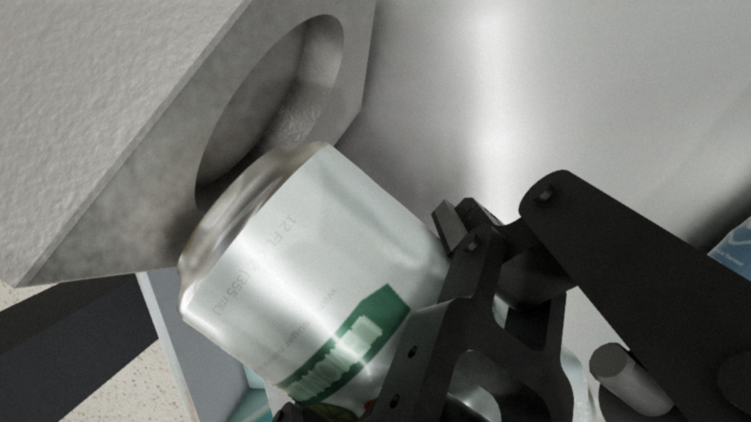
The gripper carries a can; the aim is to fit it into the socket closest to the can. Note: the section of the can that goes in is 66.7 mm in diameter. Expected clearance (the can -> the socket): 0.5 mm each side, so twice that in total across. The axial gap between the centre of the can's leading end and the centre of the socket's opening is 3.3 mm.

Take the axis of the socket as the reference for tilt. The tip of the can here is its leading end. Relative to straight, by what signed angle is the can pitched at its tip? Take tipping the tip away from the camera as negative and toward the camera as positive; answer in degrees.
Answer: +4.2°
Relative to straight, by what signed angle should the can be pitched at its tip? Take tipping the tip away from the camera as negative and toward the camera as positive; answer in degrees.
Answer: -4.2°
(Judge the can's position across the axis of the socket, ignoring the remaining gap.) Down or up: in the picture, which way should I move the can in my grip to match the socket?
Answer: up
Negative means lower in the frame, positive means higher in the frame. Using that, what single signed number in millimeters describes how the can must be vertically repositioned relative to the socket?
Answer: +27.1 mm
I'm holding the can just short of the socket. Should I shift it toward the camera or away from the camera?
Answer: I should shift it toward the camera.
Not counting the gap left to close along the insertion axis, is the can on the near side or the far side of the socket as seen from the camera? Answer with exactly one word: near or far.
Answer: far
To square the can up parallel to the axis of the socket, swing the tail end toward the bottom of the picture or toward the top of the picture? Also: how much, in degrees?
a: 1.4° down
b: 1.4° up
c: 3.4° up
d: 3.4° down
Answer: c
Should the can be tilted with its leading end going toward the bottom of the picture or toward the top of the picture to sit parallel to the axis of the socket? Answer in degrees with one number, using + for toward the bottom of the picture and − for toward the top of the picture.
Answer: 3.4
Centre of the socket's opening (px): (278, 127)
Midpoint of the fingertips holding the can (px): (396, 281)
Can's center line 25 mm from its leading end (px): (300, 259)
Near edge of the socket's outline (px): (244, 78)
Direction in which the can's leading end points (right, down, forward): [-0.77, -0.63, -0.09]
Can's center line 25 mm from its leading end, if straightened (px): (302, 255)
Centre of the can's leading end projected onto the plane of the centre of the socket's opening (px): (227, 201)
